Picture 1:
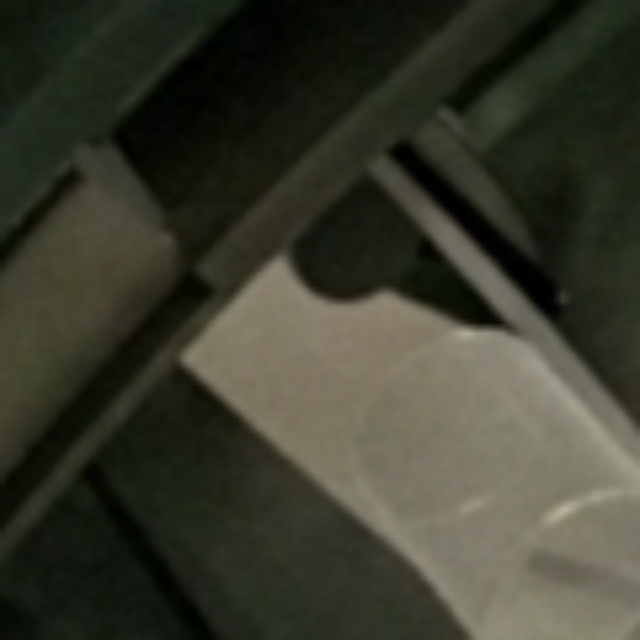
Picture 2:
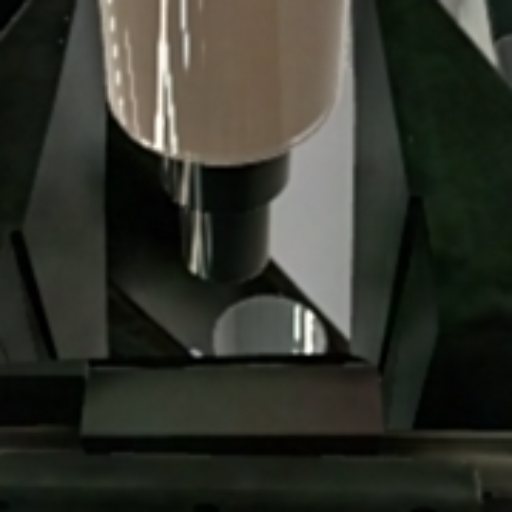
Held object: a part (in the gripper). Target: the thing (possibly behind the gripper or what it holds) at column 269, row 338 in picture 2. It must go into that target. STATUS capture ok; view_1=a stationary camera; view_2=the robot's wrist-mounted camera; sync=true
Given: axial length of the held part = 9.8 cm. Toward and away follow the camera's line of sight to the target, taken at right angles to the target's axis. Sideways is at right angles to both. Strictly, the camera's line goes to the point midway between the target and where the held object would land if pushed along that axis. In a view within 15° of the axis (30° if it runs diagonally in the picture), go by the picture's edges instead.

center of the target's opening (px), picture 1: [453, 428]
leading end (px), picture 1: [360, 245]
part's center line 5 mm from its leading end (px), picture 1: [343, 227]
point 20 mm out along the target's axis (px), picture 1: [376, 335]
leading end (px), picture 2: [226, 255]
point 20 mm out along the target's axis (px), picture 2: [272, 272]
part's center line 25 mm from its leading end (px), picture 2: [225, 152]
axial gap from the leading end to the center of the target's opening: 25 mm
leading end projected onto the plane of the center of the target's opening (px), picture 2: [226, 341]
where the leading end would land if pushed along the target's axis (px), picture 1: [459, 354]
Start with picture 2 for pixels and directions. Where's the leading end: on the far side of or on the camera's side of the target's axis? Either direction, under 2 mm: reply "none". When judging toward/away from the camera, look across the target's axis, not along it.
none
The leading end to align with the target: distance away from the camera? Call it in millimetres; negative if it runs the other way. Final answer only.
+1
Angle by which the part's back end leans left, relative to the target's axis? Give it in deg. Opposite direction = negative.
+1
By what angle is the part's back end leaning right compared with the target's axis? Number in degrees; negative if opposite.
-1
